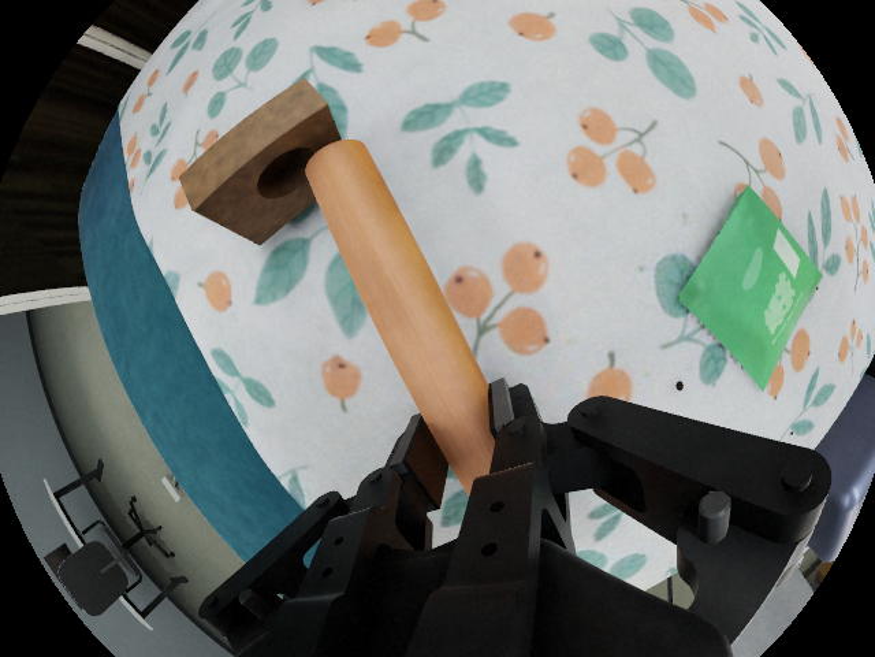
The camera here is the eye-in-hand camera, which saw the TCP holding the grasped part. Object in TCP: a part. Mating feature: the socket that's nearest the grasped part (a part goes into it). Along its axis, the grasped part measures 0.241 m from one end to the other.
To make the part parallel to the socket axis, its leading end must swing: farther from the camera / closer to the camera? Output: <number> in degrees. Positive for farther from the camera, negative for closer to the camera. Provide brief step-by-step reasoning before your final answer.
If it were straight, the part would be seen about 56° from end-on
It's seen about 58° from end-on
Its tail end leans 58 - 56 = 2° farther from the camera, so its leading end points closer to the camera
Final answer: +2

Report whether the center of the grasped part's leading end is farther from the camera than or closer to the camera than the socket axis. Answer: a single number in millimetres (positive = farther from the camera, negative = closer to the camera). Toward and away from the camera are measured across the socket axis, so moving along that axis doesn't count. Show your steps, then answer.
Leading end at (335, 159), socket at (288, 173)
Gap along the axis ≈ 4.8 mm
Pushed straight in, it lands at (329, 151)
Its miss has a component of 6.9 px farther from the camera
Scale that way ≈ 1.37 px/mm
Offset = 6.9 / 1.37 = 5.0 mm
Final answer: +5.0

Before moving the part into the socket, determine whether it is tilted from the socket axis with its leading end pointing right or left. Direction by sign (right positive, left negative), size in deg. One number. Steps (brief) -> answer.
Leading end at (335, 159)
50 mm back along its center line: (386, 265)
If it were straight, that would be at (406, 252)
The difference has a component of 23.6 px left
At about 2.76 px/mm, that's 23.6 / 2.76 = 8.6 mm
Its tail end leans asin(8.6 / 50) = 10° that way, so its leading end points right
Final answer: +10

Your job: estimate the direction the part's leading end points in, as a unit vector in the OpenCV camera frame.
[-0.45, -0.89, -0.06]
